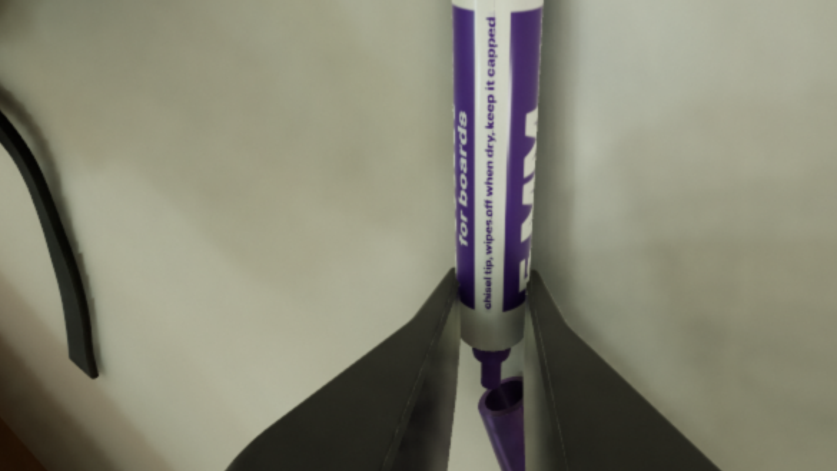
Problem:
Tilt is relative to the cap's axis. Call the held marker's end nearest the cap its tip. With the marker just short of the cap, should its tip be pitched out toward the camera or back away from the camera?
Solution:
Out toward the camera
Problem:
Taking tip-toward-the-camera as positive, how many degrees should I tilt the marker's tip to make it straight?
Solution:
18 degrees
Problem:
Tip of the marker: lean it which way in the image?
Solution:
Right
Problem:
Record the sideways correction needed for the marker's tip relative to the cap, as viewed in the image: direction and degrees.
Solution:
Right, 19°
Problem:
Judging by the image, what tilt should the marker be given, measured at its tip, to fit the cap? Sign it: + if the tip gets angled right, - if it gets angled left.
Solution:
19°
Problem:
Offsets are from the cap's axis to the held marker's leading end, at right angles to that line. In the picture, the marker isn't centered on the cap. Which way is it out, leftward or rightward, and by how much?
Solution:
Leftward, 2.6 mm
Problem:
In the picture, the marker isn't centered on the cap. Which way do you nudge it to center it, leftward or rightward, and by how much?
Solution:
Rightward, 2.6 mm
